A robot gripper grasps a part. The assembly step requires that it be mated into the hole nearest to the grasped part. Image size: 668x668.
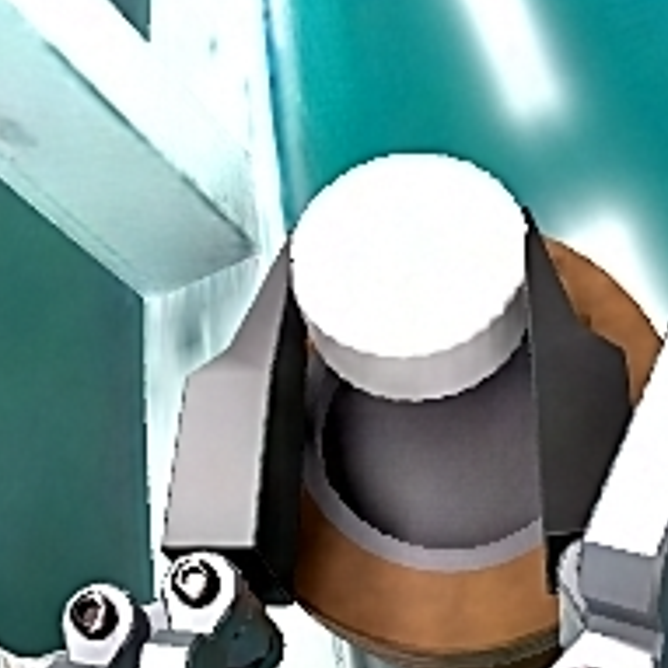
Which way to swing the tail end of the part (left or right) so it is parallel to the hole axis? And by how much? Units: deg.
right, 3°
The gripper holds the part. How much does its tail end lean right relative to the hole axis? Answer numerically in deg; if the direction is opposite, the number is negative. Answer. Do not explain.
-3
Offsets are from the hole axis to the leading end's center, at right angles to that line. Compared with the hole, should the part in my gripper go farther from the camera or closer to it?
It should go closer to the camera.
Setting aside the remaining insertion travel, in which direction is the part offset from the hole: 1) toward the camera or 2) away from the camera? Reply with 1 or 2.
2
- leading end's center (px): (419,298)
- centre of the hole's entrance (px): (449,417)
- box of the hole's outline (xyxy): [313, 296, 586, 549]
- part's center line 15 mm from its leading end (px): (407,246)
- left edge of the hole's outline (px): (313,431)
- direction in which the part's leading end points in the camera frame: [0.04, 0.59, 0.81]
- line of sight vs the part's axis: 32°
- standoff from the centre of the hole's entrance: 4.1 mm
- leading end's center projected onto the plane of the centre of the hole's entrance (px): (420,309)
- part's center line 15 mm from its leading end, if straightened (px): (413,251)
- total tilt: 5°
